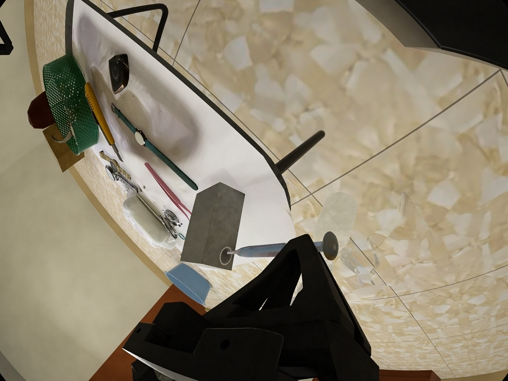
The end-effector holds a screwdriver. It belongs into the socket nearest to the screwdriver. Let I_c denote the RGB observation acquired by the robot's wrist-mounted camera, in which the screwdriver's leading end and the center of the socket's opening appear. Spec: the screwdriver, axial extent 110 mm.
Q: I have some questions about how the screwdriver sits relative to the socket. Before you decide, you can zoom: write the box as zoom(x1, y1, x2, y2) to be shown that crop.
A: zoom(180, 200, 280, 300)
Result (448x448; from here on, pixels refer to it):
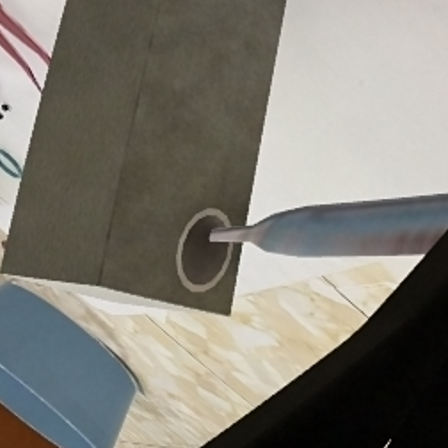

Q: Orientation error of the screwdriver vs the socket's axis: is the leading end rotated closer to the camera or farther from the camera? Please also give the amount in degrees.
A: farther, 1°

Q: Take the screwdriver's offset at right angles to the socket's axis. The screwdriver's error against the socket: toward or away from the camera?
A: Away

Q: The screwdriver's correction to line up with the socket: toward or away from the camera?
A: Toward

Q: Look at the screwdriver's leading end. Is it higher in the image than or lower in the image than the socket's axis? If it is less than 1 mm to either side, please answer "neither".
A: higher

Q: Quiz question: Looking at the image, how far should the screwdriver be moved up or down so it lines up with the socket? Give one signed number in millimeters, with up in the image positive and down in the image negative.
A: -3.2 mm
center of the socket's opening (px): (205, 250)
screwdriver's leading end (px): (211, 234)
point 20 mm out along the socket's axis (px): (262, 250)

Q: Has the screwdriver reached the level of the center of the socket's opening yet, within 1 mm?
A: yes
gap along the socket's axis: 0.2 mm
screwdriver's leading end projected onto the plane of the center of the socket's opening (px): (211, 234)
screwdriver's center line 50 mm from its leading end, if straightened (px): (376, 231)
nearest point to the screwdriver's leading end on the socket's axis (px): (205, 250)
